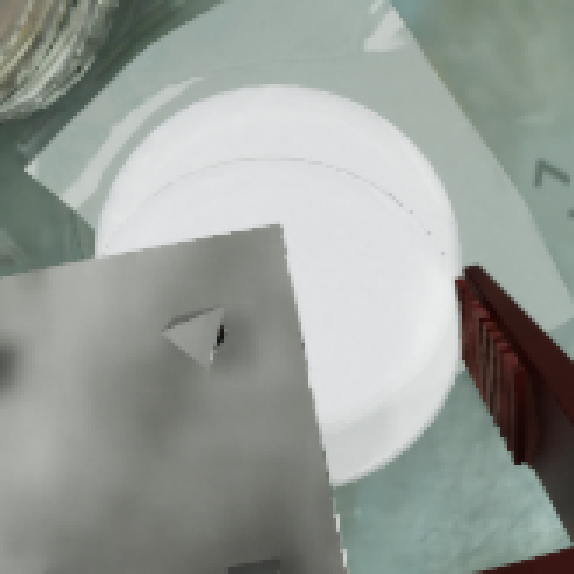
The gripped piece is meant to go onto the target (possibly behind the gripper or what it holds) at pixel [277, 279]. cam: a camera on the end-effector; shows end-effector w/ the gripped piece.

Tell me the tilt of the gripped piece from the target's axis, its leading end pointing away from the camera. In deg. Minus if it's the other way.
-1.7
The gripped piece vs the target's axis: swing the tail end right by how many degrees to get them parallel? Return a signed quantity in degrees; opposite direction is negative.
-0.6
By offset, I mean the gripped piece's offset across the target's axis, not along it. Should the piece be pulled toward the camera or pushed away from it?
pulled
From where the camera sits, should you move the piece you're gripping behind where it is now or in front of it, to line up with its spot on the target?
In front
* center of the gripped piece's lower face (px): (274, 346)
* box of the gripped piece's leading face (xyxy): [88, 156, 460, 489]
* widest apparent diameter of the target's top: 372 px
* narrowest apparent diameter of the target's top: 348 px
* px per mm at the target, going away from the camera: 4.2
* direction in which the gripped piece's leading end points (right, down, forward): [-0.05, -0.35, 0.93]
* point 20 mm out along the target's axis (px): (275, 317)
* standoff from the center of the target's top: 0.0068 m
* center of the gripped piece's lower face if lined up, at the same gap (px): (276, 291)
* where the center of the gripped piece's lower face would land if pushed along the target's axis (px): (274, 333)
